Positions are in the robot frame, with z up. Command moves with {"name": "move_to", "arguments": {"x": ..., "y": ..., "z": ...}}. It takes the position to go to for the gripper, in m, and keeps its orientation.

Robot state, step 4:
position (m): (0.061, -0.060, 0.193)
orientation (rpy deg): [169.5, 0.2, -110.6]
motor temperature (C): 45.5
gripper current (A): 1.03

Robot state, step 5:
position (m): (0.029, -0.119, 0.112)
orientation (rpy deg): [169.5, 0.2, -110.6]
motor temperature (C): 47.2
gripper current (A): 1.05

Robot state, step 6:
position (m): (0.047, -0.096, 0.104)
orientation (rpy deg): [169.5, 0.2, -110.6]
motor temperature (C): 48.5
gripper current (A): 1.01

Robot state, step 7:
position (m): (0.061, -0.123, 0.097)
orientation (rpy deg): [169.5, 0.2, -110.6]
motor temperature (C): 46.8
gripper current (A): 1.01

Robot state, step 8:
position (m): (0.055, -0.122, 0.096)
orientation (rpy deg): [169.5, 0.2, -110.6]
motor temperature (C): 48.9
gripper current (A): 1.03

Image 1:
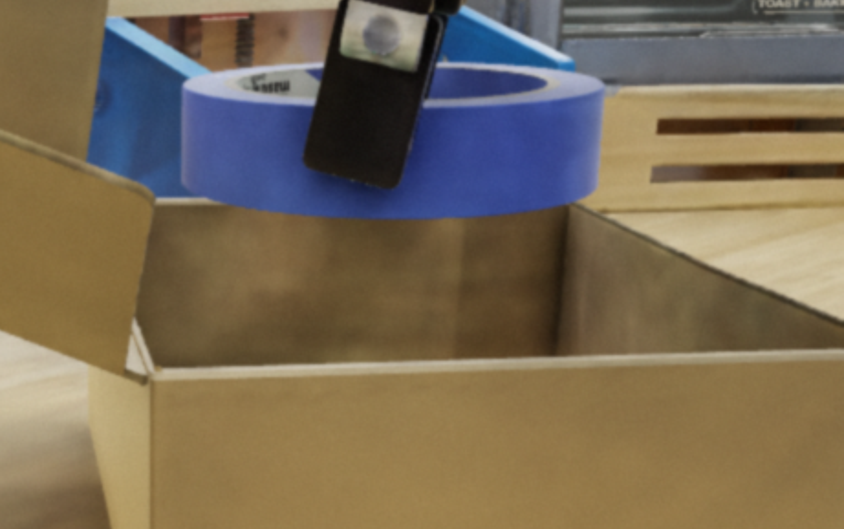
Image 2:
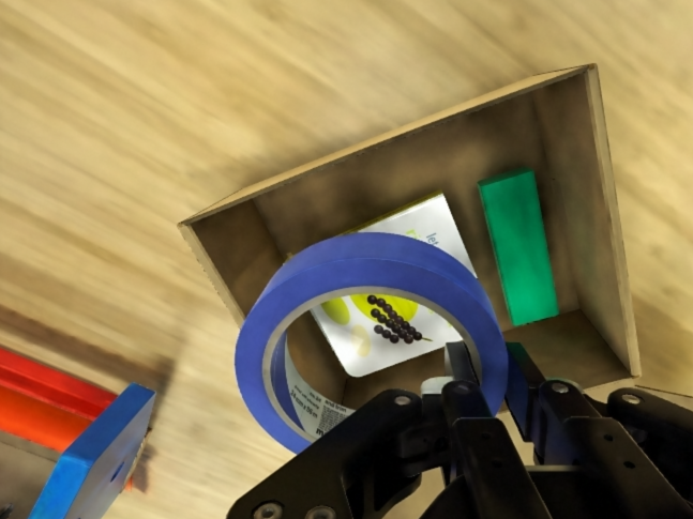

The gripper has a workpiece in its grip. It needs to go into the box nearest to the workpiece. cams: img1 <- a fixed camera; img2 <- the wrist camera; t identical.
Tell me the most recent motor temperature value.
48.9 C

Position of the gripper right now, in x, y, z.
(0.055, -0.122, 0.096)

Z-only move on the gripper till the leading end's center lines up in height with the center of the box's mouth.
{"name": "move_to", "arguments": {"x": 0.055, "y": -0.122, "z": 0.079}}

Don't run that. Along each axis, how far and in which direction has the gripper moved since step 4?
(-0.006, -0.062, -0.097)
